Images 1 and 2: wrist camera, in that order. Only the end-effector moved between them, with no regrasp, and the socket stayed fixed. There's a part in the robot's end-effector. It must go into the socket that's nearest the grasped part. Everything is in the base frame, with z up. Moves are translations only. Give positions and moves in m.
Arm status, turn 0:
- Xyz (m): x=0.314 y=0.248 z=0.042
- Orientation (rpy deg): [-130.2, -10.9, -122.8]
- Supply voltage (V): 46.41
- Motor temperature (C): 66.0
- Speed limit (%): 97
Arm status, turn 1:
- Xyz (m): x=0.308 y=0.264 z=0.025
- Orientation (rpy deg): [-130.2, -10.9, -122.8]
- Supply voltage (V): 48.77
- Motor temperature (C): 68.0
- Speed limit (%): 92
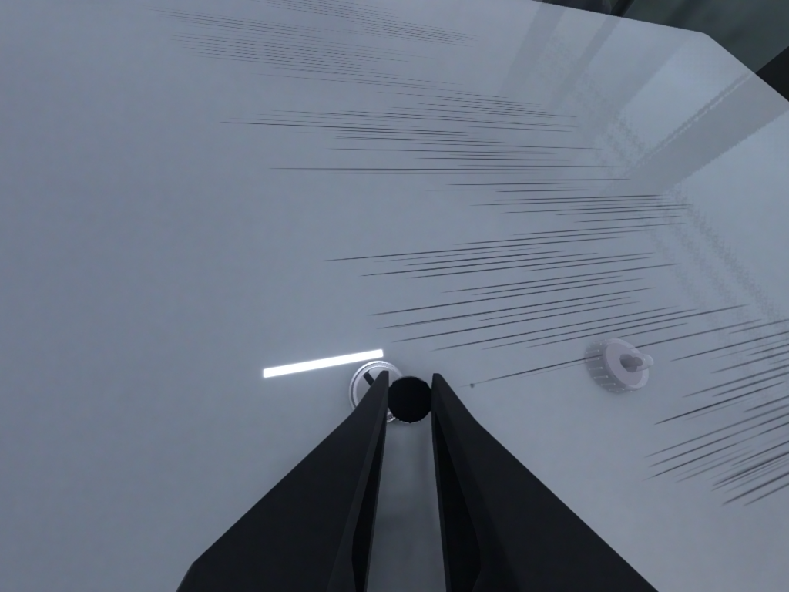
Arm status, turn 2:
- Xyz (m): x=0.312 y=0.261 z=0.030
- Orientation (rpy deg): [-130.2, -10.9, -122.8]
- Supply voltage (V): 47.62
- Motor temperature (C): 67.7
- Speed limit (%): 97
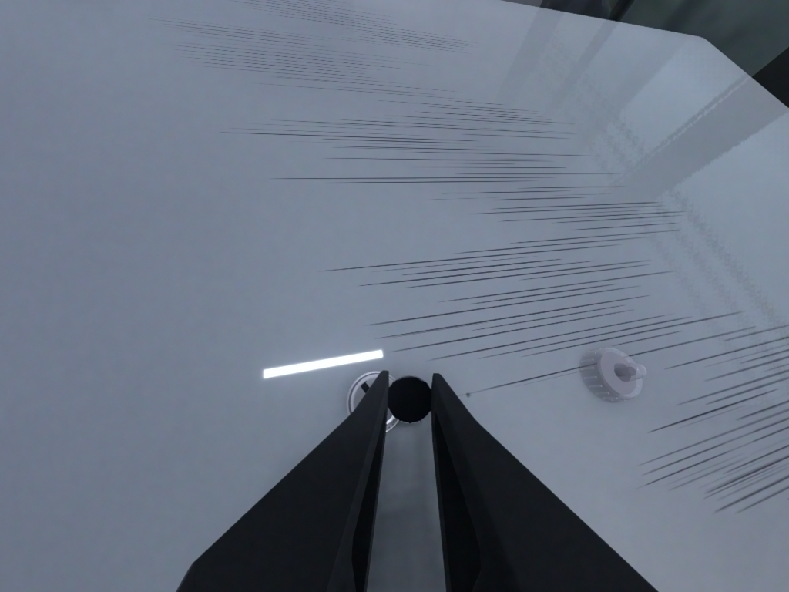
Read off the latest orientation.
[-130.2, -10.9, -122.8]

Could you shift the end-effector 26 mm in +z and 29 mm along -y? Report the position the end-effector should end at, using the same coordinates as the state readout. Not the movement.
x=0.312 y=0.232 z=0.056
